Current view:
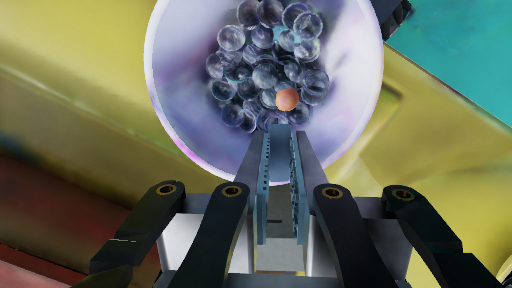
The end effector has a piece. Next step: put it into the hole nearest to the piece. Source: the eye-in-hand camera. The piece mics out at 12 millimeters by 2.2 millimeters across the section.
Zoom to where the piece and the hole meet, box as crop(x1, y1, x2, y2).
crop(190, 70, 390, 270)
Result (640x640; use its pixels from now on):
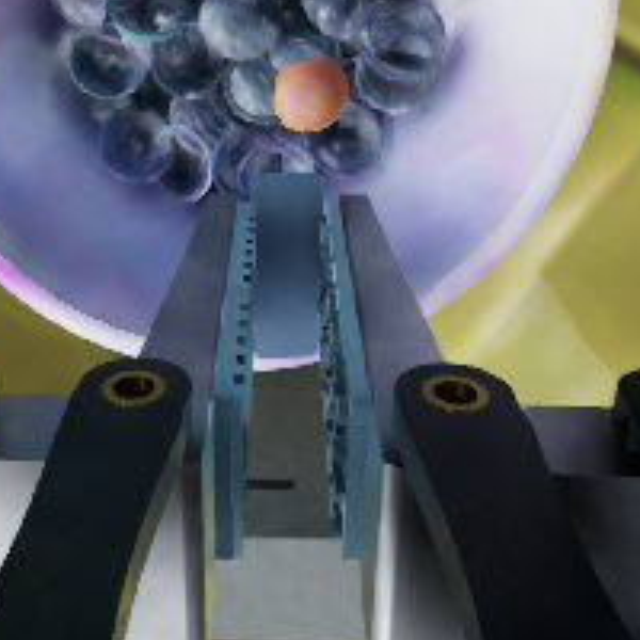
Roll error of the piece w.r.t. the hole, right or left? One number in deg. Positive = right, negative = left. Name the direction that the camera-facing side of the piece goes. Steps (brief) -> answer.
Across its leading end, its midline runs from [251, 358] to [318, 354]
Matched to the hole, that would run from [251, 356] to [318, 356]
So it's rolled about 6° right
So: 6
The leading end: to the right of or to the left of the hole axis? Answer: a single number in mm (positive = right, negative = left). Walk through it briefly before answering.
Leading end at [285, 356], hole at [262, 484]
Gap along the axis ≈ 34.5 mm
Pushed straight in, it lands at [278, 509]
Its miss has a component of 17.0 px right
Scale that way ≈ 5.11 px/mm
Offset = 17.0 / 5.11 = 3.3 mm
So: 3.3
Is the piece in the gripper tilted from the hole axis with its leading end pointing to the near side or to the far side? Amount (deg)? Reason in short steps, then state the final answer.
If it were straight, the piece would be seen about 58° from end-on
It's seen about 58° from end-on
Its tail end leans 58 - 58 = 0°
So: 0 degrees
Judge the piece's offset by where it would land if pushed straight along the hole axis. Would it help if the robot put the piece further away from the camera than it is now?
Yes
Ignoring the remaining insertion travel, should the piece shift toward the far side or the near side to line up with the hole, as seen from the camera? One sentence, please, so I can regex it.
It should shift toward the far side.
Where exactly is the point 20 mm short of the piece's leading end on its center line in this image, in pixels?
[287, 255]
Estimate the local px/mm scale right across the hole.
5.0
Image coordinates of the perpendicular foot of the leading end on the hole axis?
[267, 335]
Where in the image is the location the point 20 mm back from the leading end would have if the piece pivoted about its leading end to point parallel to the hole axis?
[289, 255]
